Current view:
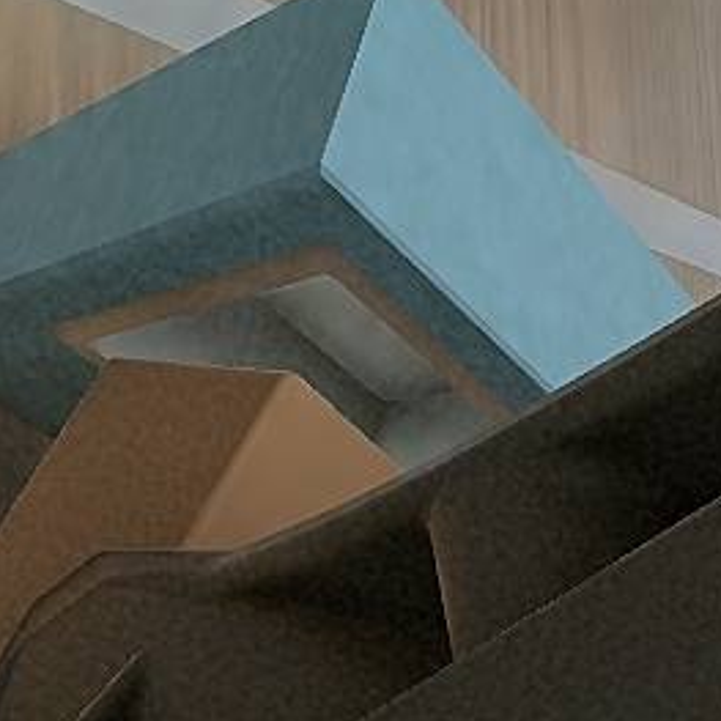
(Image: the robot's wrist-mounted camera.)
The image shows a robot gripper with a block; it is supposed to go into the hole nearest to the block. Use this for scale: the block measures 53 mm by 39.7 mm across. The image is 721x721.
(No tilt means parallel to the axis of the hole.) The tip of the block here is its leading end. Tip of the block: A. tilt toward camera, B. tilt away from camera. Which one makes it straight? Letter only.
B
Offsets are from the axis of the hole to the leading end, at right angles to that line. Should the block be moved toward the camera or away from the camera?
away from the camera
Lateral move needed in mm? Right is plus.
-1 mm
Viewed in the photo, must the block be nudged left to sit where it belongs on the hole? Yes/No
Yes
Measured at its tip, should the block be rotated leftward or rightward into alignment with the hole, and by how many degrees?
Leftward, 13°
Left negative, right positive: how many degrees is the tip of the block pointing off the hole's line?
13°
